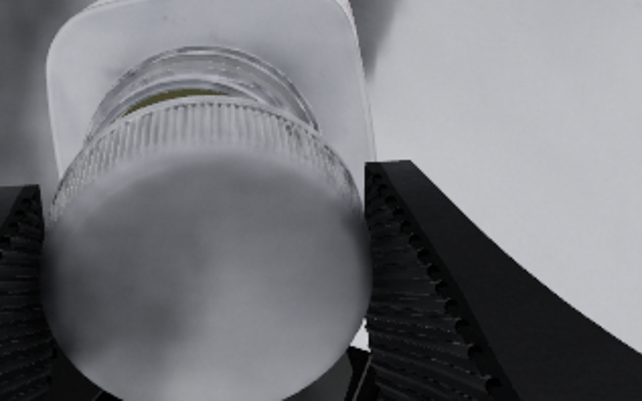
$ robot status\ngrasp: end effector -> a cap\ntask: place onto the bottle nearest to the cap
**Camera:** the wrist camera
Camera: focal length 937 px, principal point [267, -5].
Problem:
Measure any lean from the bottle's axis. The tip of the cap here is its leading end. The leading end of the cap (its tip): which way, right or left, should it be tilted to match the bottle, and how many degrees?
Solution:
Right, 11°
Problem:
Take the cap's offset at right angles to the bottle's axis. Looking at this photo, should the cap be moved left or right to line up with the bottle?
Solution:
It should be moved left.
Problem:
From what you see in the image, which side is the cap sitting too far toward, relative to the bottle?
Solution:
The right
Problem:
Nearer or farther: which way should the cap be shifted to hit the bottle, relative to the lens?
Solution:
Farther
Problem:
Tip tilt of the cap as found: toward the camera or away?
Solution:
As found, the tip is tilted 12° toward the camera.
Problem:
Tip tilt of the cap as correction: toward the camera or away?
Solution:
As correction, the tip should be tilted 12° away from the camera.
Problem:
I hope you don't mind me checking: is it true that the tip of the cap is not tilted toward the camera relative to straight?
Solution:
No
